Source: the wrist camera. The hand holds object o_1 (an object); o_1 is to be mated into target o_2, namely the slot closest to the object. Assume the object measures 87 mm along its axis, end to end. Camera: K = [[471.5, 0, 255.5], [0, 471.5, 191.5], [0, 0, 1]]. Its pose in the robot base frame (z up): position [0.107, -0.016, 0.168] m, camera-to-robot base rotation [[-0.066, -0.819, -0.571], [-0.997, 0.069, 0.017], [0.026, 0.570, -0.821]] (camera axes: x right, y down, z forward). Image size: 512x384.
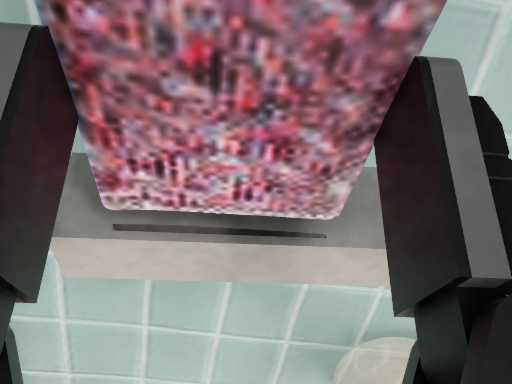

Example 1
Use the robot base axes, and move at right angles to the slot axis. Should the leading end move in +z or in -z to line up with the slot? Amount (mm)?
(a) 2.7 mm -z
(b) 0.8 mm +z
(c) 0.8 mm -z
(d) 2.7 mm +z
a
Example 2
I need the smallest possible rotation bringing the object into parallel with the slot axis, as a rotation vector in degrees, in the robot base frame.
[1, 5, 0]
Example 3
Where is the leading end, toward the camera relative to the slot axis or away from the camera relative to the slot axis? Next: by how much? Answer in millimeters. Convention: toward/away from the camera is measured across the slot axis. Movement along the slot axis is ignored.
Toward, 2.8 mm
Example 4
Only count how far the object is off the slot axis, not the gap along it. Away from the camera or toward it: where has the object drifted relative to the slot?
Toward it
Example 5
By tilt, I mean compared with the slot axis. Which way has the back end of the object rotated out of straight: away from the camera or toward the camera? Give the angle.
Toward the camera, 5°
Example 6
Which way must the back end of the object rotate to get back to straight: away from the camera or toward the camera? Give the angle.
Away from the camera, 5°
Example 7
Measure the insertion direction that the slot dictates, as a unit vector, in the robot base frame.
[-0.94, 0.14, -0.30]
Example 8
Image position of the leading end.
(223, 212)
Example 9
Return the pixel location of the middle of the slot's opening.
(220, 230)
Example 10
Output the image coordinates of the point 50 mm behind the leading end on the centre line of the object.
(234, 54)
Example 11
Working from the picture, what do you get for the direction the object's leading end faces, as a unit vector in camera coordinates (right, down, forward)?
[-0.09, 0.54, 0.84]
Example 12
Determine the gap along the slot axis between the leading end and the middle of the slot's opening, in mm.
12.2 mm
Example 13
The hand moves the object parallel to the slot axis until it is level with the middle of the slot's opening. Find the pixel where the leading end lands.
(221, 239)
